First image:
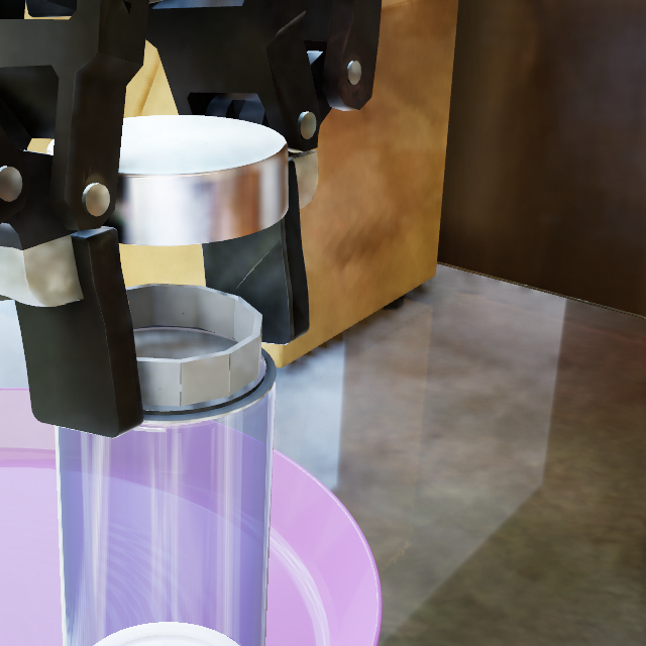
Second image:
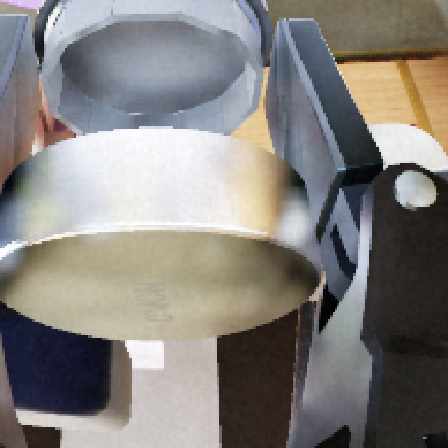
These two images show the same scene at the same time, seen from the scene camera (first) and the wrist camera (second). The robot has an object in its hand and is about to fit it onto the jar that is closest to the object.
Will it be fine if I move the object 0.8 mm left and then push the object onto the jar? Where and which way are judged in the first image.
No. Swing the object's tail end 2° right and 2° towards the camera, pivoting on its leading end. Then make that move, and guide it straight on.
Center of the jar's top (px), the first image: (165, 320)
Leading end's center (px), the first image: (170, 208)
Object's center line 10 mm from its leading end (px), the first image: (168, 155)
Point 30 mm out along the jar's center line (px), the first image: (166, 169)
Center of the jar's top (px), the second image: (152, 95)
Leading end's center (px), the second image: (154, 220)
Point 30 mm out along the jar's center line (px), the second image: (151, 265)
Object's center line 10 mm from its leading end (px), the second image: (154, 284)
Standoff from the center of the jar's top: 22.7 mm
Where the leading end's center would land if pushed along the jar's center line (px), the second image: (154, 97)
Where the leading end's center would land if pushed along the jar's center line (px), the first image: (170, 320)
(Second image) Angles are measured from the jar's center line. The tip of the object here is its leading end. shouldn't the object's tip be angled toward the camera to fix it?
yes
